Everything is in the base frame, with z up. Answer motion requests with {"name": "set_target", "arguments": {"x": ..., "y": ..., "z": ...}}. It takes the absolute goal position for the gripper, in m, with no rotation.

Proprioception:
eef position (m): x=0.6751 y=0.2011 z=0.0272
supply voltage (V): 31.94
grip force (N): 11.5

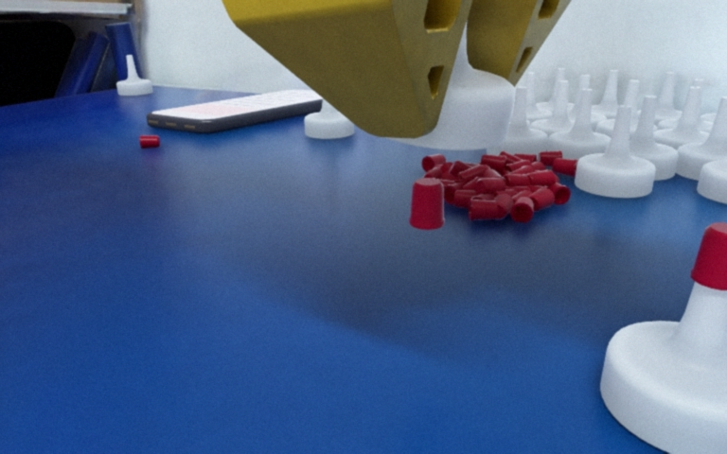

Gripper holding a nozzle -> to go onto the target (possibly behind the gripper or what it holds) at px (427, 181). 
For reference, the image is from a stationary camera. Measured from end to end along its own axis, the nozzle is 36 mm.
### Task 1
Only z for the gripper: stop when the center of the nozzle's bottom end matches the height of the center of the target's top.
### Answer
{"name": "set_target", "arguments": {"x": 0.6751, "y": 0.2011, "z": 0.0146}}

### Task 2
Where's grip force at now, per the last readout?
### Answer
11.5 N
